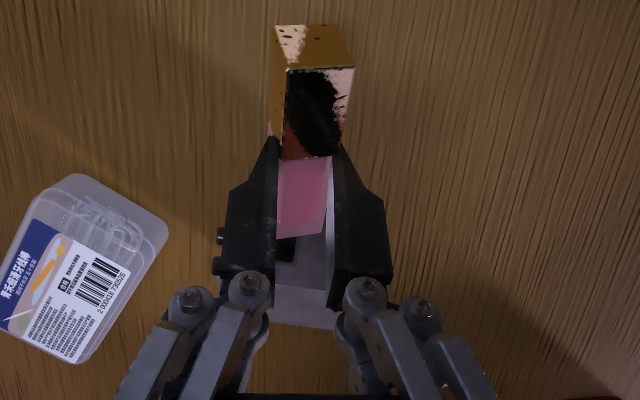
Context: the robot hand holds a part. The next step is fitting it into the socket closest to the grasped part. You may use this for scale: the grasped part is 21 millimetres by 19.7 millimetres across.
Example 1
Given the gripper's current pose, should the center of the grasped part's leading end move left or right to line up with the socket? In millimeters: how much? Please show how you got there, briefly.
Leading end at [292, 216], socket at [269, 233]
Gap along the axis ≈ 15.7 mm
Pushed straight in, it lands at [290, 236]
Its miss has a component of 21.0 px right
Scale that way ≈ 2.27 px/mm
Offset = 21.0 / 2.27 = 9.3 mm
Answer: 9.3 mm left

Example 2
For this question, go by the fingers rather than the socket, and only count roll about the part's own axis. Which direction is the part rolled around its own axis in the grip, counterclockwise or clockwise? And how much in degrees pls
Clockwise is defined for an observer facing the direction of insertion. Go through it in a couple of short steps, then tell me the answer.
Across its leading end, its midline runs from [269, 219] to [315, 213]
Square in the fingers, that would run from [268, 215] to [316, 217]
So it's rolled about 13° counterclockwise
Answer: 13 degrees counterclockwise

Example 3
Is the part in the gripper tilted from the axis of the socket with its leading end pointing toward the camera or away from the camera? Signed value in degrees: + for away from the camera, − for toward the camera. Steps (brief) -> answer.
Leading end at [292, 216]
50 mm back along its center line: [303, 127]
If it were straight, that would be at [302, 129]
The difference has a component of 2.6 px away from the camera
At about 2.15 px/mm, that's 2.6 / 2.15 = 1.2 mm
Its rear end leans asin(1.2 / 50) = 1° that way, so its leading end points toward the camera
Answer: -1

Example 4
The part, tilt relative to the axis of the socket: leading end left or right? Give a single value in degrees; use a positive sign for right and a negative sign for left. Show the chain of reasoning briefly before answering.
Leading end at [292, 216]
50 mm back along its center line: [303, 127]
If it were straight, that would be at [302, 129]
The difference has a component of 1.3 px right
At about 3.05 px/mm, that's 1.3 / 3.05 = 0.4 mm
Its rear end leans asin(0.4 / 50) = 0° that way
Answer: 0

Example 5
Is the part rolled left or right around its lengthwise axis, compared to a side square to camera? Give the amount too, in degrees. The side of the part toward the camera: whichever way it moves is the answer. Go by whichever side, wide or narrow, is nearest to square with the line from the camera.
18 degrees right

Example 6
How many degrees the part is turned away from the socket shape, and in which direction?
20° counterclockwise

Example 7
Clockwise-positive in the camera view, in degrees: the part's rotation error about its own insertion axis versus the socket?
-20°
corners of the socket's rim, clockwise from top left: [248, 207], [300, 214], [292, 262], [236, 254]
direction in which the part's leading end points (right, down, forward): [-0.12, 0.61, 0.78]
